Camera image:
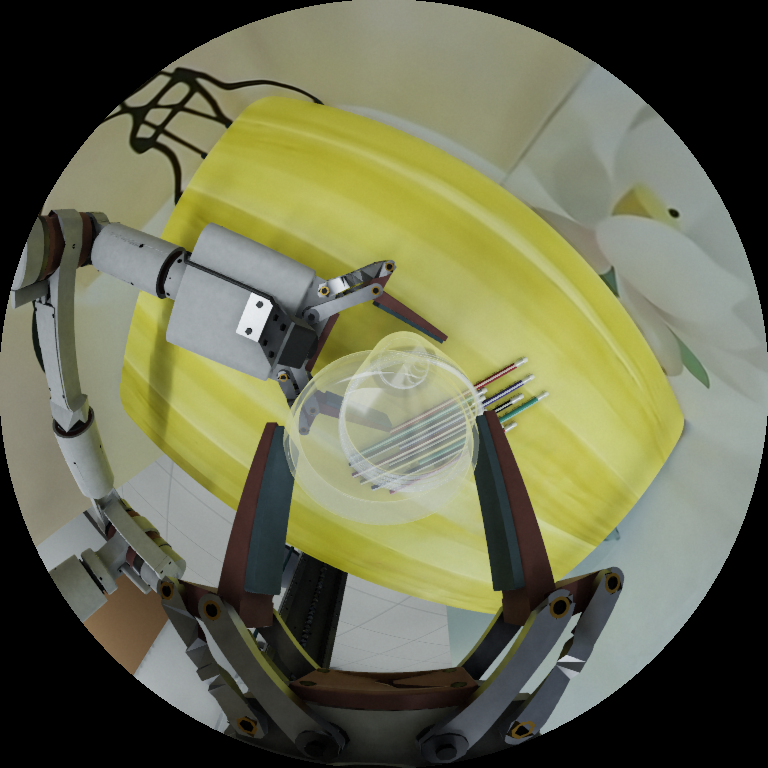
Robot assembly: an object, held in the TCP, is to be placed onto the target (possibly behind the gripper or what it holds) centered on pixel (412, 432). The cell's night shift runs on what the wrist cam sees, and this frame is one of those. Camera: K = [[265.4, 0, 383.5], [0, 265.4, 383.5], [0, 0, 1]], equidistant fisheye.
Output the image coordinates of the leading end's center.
[381, 439]
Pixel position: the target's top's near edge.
[413, 356]
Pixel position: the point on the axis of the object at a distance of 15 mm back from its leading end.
[380, 461]
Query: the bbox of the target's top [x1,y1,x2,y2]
[337, 357, 484, 493]
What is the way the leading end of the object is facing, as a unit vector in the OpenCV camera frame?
[0.03, -0.32, 0.95]
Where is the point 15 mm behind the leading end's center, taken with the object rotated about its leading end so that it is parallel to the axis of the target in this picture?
[379, 458]
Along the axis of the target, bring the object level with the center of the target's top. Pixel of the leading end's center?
[383, 428]
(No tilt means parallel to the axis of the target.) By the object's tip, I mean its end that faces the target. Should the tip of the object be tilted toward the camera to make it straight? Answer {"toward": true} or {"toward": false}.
{"toward": false}
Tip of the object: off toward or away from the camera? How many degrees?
Toward, 5°
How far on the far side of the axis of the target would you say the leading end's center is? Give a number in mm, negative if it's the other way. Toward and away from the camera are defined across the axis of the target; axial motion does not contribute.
-2.3
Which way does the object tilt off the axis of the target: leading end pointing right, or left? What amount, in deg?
Left, 1°
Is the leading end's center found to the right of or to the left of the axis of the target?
Left
